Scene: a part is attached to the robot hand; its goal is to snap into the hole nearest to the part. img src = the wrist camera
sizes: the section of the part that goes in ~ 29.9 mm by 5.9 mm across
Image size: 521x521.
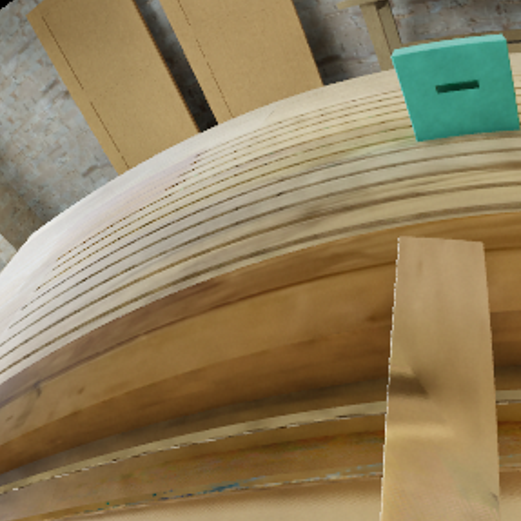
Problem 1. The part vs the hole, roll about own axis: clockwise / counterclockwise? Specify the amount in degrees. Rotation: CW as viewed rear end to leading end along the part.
Clockwise, 15°
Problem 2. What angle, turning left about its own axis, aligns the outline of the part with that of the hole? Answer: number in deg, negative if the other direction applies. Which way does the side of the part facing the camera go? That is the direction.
15
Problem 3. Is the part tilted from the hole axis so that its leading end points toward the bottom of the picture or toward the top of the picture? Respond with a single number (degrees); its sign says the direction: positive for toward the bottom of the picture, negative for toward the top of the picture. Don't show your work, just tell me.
-5
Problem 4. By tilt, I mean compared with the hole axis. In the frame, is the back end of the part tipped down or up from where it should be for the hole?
down
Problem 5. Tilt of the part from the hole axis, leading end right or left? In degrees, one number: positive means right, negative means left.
-1
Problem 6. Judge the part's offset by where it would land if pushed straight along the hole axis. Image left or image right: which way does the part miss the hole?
Image left
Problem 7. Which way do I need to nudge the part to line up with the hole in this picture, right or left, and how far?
Right, 11.5 mm
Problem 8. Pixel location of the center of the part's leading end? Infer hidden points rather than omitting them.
(440, 243)
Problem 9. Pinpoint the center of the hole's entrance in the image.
(457, 86)
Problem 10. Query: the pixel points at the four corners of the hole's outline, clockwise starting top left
(435, 85), (477, 80), (479, 87), (437, 93)
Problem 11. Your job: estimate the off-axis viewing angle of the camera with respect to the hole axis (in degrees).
14°
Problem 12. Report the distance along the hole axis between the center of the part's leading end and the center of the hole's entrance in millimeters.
Can't tell exactly from nearly end-on: roughly 218 to 261 mm. A side view would help.
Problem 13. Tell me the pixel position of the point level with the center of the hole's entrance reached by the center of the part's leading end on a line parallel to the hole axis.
(441, 85)
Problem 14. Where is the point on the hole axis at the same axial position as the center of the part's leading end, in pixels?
(472, 245)
